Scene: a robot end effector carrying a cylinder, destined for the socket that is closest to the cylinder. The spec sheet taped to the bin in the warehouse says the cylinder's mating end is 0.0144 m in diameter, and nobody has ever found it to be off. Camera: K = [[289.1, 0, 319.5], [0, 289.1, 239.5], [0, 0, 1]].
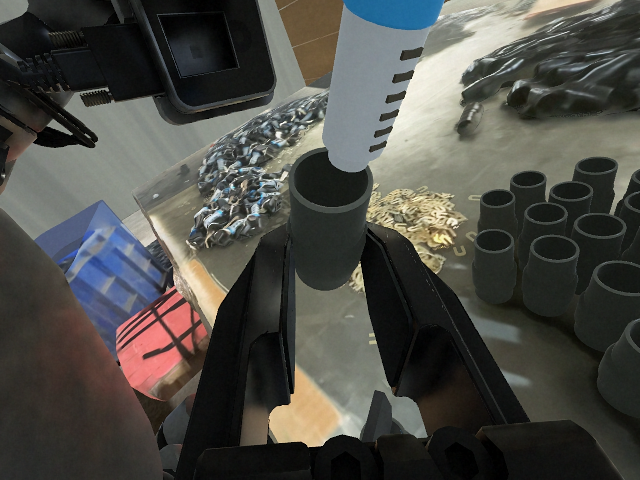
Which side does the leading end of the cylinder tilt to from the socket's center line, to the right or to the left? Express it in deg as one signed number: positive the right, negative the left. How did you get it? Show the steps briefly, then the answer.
Leading end at [348, 158]
20 mm back along its center line: [371, 74]
If it were straight, that would be at [360, 77]
The difference has a component of 10.6 px to the right
At about 5.36 px/mm, that's 10.6 / 5.36 = 2.0 mm
Its rear end leans asin(2.0 / 20) = 6° that way, so its leading end points to the left
Answer: -6
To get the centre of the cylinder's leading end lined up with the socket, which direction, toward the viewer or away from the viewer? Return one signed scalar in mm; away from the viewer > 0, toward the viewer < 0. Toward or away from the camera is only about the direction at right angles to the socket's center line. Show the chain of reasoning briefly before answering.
Leading end at [348, 158], socket at [331, 175]
Gap along the axis ≈ 1.8 mm
Pushed straight in, it lands at [347, 163]
Its miss has a component of 13.9 px away from the viewer
Scale that way ≈ 3.0 px/mm
Offset = 13.9 / 3.0 = 4.6 mm
Answer: -4.6
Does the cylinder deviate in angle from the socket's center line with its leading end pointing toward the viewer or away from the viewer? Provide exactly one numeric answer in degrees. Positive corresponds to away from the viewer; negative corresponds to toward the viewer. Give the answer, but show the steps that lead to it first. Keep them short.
If it were straight, the cylinder would be seen about 46° from end-on
It's seen about 52° from end-on
Its rear end leans 52 - 46 = 6° away from the viewer, so its leading end points toward the viewer
Answer: -6
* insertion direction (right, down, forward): [-0.03, 0.50, 0.86]
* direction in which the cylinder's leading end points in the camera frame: [-0.14, 0.56, 0.82]
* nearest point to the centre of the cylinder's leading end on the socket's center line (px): [331, 170]
